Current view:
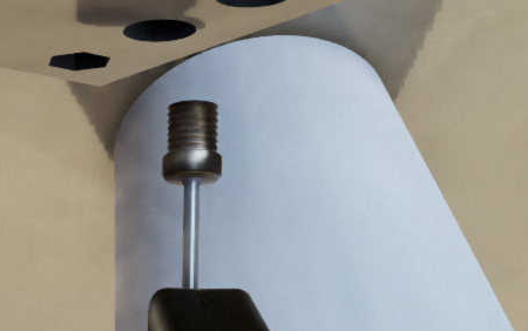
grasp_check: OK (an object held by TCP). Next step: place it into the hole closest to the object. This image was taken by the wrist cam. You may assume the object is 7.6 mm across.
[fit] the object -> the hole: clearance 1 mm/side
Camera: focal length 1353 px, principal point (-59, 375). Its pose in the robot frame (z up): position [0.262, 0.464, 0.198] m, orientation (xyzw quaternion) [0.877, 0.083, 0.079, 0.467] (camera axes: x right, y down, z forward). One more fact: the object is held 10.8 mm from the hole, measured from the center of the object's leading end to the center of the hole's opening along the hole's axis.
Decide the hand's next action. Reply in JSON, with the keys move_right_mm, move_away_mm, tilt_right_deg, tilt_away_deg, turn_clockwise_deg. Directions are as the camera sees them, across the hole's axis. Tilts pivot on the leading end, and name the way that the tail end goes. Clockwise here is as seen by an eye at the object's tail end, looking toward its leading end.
{"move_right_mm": -4.4, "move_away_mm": 1.5, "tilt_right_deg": 1, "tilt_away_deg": 3, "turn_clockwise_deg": 0}

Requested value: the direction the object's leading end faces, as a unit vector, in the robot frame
[-0.01, 0.47, -0.88]

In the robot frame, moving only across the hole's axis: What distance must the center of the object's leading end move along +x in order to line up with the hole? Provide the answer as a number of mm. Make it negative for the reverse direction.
-3.5

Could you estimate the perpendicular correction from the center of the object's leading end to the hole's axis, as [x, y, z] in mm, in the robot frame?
[-3.5, -2.7, -1.4]

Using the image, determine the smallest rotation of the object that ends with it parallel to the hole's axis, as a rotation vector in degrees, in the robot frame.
[3, 2, 1]
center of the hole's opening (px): (159, 30)
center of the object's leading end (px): (193, 107)
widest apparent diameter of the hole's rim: 74 px
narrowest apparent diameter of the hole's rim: 22 px
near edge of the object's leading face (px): (193, 100)
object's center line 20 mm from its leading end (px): (190, 259)
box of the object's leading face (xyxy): [167, 100, 218, 115]
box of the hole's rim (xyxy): [122, 19, 196, 41]
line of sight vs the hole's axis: 73°
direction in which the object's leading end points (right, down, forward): [0.04, -0.99, 0.11]
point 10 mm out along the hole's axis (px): (159, 105)
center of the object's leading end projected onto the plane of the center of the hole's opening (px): (193, 26)
